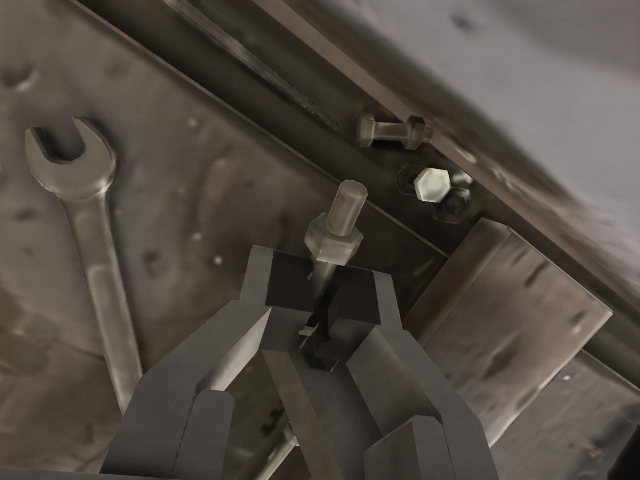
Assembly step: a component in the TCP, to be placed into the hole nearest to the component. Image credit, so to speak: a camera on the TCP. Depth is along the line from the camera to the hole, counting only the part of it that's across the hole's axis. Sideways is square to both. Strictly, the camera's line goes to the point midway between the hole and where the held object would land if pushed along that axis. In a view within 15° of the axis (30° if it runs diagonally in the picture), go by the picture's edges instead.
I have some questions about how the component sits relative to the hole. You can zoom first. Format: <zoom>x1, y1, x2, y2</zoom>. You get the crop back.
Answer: <zoom>160, 190, 390, 420</zoom>
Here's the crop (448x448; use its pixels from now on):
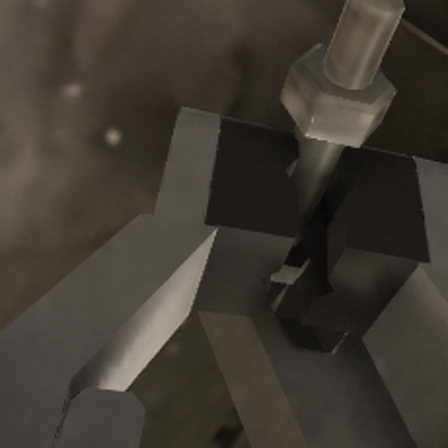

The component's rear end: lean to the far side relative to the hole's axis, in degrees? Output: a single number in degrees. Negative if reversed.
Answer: 4.0

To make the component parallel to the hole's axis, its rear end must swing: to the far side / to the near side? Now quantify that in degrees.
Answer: 4.0 deg to the near side

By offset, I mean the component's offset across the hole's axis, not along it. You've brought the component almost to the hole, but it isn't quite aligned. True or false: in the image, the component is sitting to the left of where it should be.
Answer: True

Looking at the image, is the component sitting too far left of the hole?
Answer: Yes

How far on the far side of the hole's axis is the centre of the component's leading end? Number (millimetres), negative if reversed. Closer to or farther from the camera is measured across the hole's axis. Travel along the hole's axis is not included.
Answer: 0.9

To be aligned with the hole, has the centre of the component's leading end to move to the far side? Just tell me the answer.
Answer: No

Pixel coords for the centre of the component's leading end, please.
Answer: [271, 251]

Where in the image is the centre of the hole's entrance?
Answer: [313, 312]

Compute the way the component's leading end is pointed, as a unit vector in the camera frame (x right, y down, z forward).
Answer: [-0.29, 0.74, 0.61]

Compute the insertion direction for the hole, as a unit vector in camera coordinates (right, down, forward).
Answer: [-0.28, 0.69, 0.67]

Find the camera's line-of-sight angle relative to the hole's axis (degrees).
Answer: 31.2

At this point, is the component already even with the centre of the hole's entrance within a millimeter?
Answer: No

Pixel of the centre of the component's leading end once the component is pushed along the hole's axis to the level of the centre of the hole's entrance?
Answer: [260, 275]

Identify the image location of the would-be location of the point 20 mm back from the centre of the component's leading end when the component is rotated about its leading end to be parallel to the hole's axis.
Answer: [310, 166]
